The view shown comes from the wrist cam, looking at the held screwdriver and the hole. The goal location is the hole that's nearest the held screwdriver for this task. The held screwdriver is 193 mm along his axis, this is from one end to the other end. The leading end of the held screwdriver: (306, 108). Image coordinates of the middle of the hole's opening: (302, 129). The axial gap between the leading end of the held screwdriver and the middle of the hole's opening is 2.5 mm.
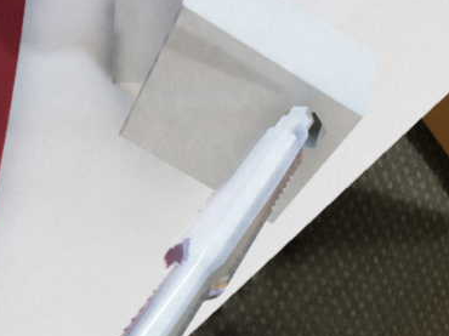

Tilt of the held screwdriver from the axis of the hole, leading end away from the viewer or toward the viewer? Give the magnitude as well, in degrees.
12° away

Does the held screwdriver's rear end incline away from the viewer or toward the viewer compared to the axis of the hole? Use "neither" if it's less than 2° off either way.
toward

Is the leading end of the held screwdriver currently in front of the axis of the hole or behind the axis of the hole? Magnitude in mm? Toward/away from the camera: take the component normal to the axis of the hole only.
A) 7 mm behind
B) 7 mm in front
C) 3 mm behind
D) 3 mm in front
B

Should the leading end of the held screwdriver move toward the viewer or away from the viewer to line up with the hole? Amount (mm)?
7 mm away

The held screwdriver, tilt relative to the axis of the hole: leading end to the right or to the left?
right

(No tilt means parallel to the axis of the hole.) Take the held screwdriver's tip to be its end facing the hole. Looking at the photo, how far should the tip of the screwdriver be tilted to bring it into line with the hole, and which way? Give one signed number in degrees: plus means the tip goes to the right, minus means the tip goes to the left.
-6°
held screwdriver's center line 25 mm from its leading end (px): (272, 158)
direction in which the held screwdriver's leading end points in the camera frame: [0.34, -0.52, 0.79]
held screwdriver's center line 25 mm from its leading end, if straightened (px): (280, 187)
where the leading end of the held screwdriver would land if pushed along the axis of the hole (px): (309, 102)
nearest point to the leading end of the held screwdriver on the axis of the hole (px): (300, 136)
